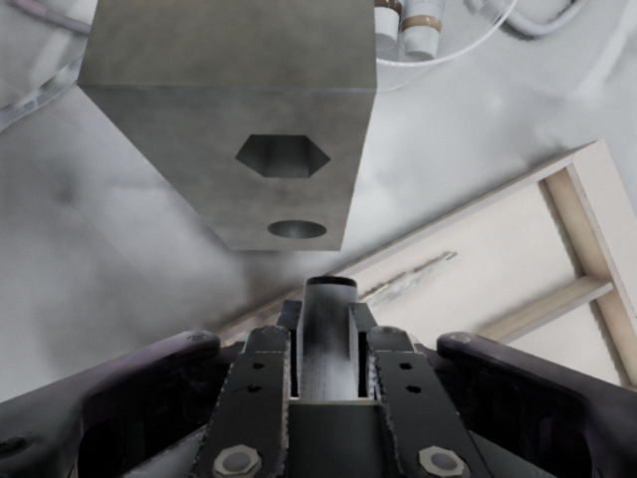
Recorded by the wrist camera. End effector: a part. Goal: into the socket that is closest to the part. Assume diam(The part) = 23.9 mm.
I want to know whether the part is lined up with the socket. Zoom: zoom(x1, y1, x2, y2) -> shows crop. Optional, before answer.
zoom(210, 198, 490, 478)
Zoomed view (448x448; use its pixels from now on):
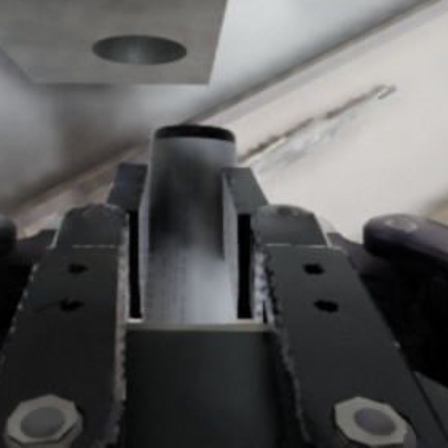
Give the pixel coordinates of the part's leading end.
(193, 131)
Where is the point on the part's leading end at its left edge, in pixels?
(151, 129)
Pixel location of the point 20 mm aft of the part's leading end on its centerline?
(191, 205)
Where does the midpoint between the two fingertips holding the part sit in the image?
(186, 204)
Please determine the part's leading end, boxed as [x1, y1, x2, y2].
[152, 123, 236, 137]
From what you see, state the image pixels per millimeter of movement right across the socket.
3.3
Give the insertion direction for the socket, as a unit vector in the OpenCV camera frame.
[0.02, -0.96, 0.29]
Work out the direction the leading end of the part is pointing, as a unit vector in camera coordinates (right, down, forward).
[0.04, -0.96, 0.28]
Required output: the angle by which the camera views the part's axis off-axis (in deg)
80
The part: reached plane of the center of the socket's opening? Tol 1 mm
no
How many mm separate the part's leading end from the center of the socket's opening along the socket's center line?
25.8 mm
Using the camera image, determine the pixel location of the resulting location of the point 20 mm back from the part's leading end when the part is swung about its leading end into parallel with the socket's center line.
(193, 205)
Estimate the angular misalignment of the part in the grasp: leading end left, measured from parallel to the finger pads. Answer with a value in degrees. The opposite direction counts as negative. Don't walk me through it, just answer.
-2
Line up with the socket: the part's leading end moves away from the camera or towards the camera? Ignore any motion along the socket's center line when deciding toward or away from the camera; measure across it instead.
away
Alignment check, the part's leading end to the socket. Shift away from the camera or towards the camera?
away
